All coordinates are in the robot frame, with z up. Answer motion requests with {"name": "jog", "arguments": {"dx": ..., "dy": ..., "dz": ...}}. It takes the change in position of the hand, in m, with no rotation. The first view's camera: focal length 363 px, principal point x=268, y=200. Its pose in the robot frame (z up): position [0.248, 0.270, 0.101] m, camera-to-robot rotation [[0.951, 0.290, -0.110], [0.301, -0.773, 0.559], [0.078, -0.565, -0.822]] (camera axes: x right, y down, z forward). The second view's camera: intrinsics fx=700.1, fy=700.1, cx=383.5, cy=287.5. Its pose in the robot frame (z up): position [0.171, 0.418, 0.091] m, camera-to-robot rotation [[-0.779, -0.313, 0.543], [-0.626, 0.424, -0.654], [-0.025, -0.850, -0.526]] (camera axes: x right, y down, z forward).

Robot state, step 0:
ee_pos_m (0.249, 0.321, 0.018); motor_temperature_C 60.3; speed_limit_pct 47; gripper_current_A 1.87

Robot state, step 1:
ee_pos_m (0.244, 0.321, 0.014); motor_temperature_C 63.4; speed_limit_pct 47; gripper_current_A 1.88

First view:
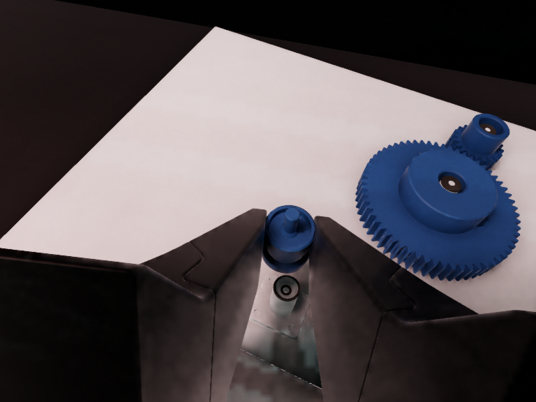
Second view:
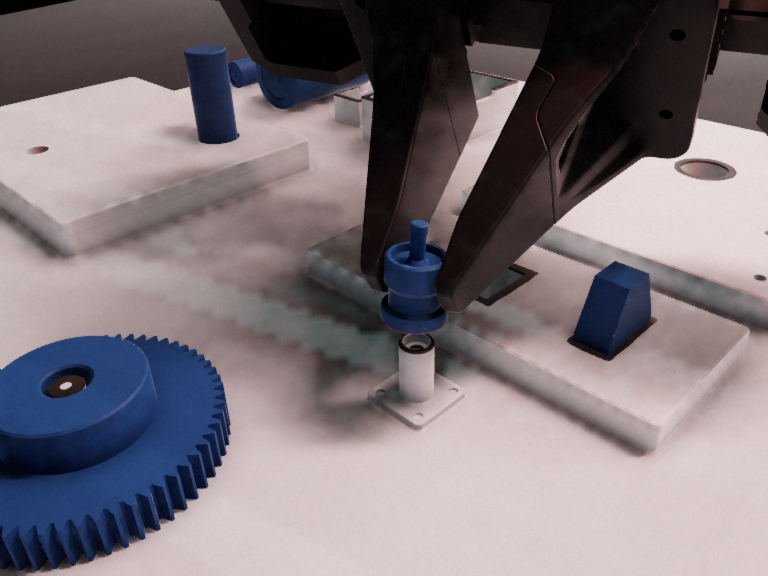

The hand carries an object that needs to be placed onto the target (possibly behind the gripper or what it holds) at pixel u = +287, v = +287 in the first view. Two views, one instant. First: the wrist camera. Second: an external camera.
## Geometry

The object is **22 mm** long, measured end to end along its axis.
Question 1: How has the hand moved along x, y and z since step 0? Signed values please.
(-0.005, 0.000, -0.004)

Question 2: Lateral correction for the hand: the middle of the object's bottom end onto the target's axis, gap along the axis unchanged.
{"name": "jog", "arguments": {"dx": 0.004, "dy": -0.006, "dz": 0.000}}
